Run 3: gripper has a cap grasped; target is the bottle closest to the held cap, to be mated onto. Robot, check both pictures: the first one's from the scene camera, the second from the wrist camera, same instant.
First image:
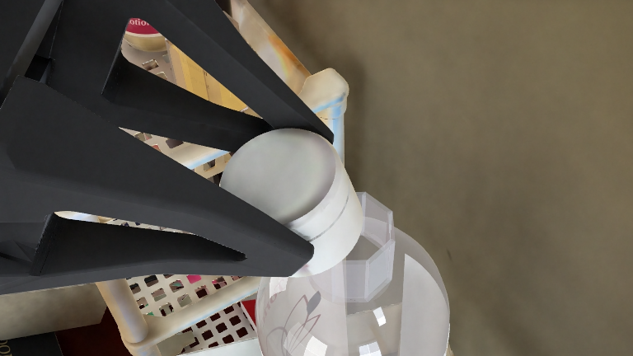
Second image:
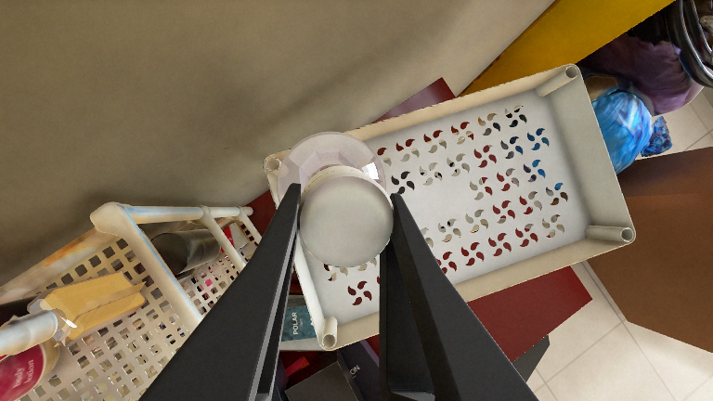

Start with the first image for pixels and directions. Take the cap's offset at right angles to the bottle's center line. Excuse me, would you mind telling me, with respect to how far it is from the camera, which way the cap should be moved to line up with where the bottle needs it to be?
Farther from the camera
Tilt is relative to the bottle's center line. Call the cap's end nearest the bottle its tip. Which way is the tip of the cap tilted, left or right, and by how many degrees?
Right, 13.0 degrees
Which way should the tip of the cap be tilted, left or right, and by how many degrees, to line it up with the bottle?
Left, 13.0 degrees
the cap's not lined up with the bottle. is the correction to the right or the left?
to the right
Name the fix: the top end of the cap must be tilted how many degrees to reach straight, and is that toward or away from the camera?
2.7 degrees away from the camera
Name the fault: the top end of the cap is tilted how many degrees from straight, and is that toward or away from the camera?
2.7 degrees toward the camera
